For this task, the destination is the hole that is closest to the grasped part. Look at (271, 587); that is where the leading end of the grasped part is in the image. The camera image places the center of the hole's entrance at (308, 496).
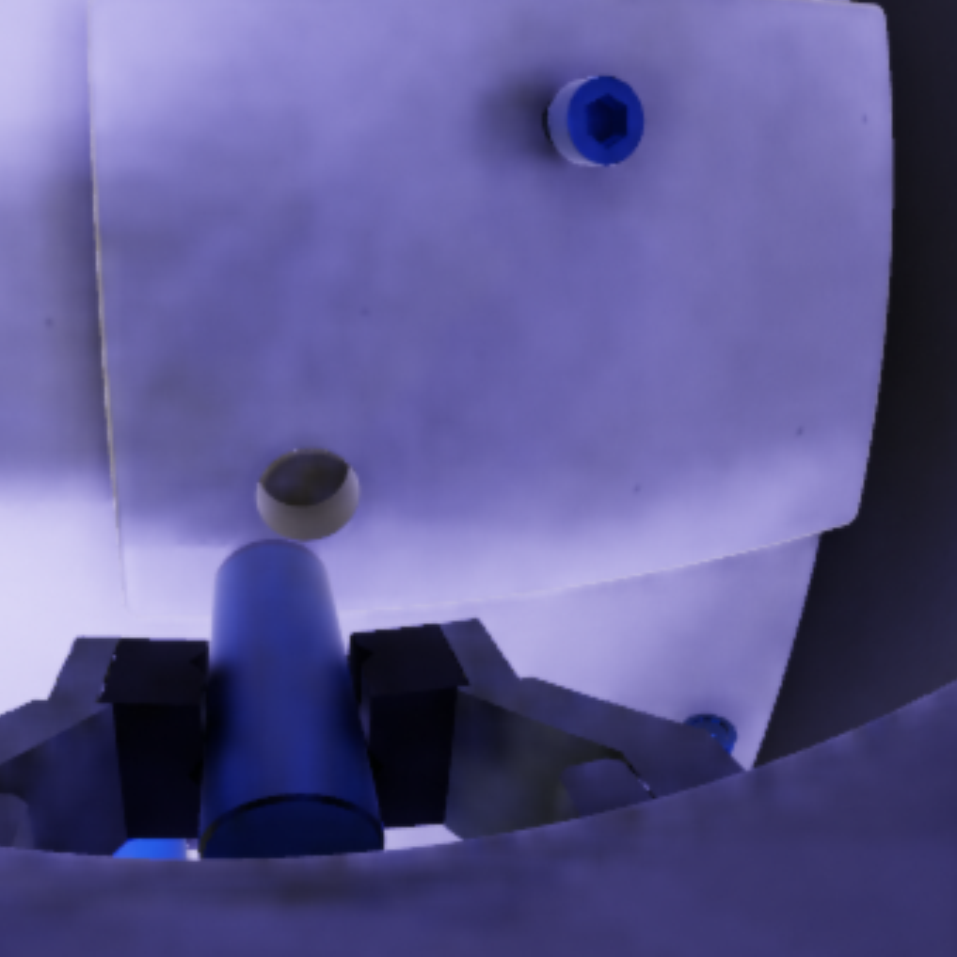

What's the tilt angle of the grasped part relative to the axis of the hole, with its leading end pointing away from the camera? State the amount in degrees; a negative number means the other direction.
0

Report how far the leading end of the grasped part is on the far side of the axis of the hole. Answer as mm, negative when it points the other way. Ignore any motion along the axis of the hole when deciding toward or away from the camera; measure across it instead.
3.2

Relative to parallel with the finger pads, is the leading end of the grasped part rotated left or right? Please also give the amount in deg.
0 deg
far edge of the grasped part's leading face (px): (277, 634)
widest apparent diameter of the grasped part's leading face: 117 px
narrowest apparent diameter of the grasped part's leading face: 96 px
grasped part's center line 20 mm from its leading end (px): (277, 670)
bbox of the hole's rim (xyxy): [256, 449, 359, 540]
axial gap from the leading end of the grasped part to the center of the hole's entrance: 22.6 mm
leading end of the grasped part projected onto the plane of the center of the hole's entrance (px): (267, 518)
